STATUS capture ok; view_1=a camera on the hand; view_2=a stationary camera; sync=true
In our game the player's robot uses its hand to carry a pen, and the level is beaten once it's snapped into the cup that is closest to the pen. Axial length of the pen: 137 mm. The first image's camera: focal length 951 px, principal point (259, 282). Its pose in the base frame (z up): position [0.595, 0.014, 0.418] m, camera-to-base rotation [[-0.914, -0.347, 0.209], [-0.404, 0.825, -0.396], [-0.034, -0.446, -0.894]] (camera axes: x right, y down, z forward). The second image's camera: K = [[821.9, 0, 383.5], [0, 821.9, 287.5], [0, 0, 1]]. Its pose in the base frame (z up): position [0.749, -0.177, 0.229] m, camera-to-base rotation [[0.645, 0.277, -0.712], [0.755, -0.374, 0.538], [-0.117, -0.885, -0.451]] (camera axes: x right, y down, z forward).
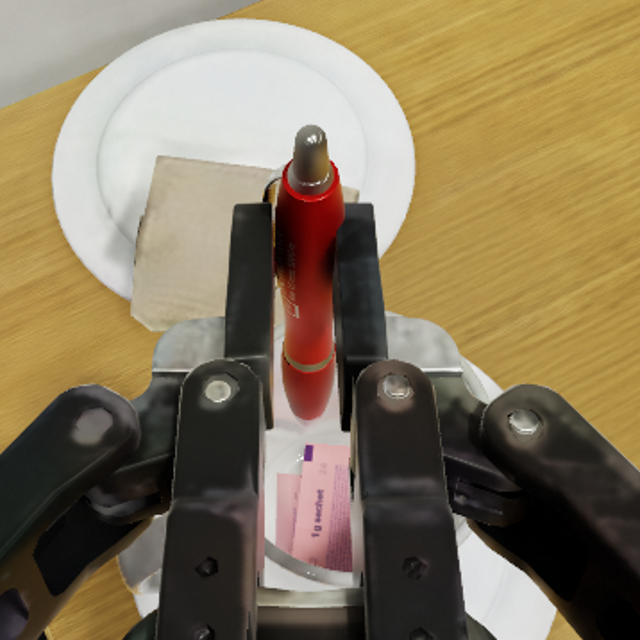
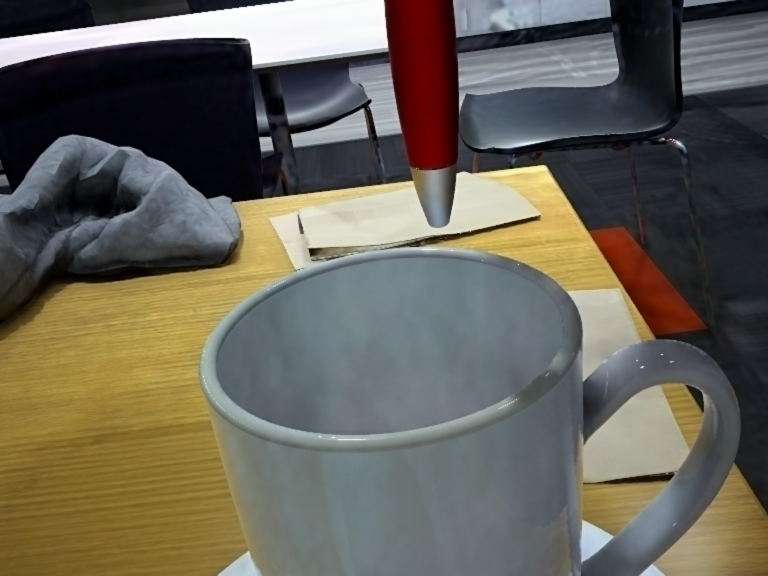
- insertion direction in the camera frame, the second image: [0.12, 0.88, 0.45]
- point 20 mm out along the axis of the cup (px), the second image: (376, 249)
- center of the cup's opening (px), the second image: (386, 326)
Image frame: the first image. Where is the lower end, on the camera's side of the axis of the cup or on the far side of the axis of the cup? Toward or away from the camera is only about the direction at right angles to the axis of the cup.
camera's side
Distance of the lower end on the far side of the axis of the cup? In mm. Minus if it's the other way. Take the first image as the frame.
-5.3
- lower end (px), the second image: (439, 225)
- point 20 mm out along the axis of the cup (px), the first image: (357, 414)
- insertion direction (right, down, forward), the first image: [0.03, 0.45, 0.89]
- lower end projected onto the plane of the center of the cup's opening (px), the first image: (306, 446)
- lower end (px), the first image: (307, 419)
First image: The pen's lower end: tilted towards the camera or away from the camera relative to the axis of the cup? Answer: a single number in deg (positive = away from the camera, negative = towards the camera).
-1
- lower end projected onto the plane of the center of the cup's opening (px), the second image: (448, 326)
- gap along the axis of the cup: 25.8 mm
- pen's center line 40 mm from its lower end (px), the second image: (421, 38)
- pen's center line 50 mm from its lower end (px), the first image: (308, 350)
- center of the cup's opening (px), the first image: (353, 435)
